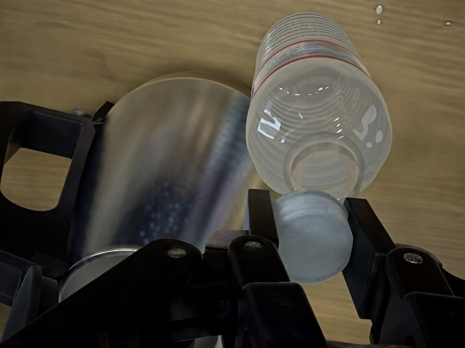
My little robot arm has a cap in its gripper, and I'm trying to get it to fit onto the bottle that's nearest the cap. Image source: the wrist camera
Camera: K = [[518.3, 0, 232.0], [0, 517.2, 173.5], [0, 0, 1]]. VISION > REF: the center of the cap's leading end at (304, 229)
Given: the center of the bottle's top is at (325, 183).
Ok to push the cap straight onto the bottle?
Not yet. Tilt the cap's back end 5° left, pivoting on its leading end. Move the cap 8.9 mm right and 2.4 mm towards the camera. Then slide it straight on.

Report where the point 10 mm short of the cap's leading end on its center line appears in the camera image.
(309, 246)

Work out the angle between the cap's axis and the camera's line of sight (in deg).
32°

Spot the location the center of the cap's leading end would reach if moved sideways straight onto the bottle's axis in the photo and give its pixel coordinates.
(332, 219)
